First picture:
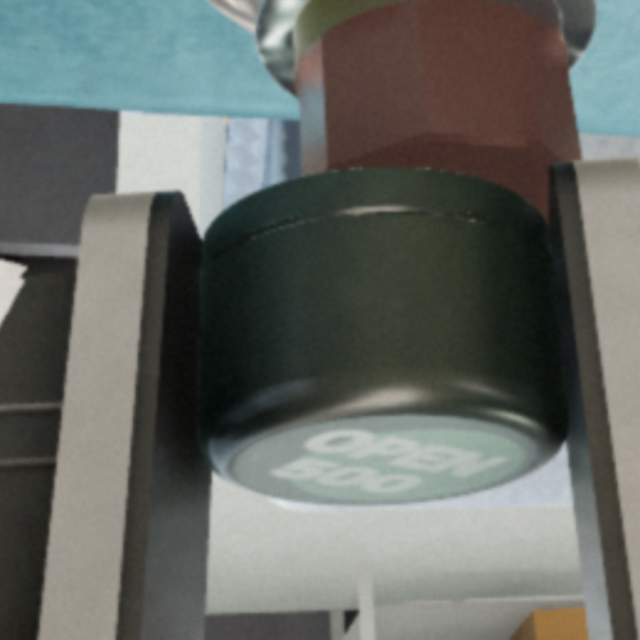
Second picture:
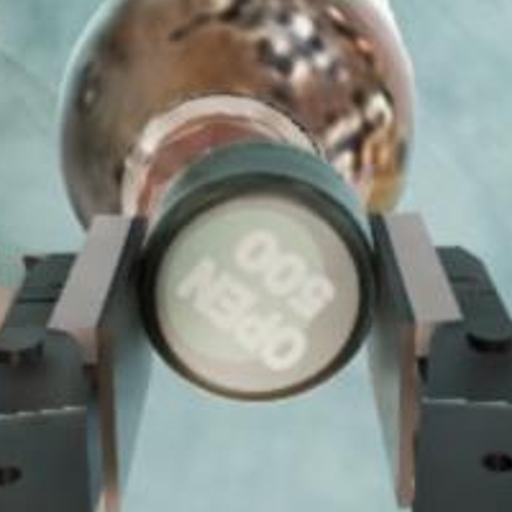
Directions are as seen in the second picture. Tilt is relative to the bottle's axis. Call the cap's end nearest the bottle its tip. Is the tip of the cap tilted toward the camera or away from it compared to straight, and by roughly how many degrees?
Away from the camera, 2°

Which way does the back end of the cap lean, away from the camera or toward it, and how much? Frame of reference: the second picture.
Toward the camera, 2 degrees.

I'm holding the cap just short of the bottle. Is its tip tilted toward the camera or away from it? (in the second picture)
Away from the camera.

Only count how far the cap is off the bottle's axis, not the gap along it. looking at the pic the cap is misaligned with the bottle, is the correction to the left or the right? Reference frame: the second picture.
to the left

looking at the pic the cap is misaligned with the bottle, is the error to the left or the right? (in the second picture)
to the right

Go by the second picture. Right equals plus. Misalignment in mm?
6 mm
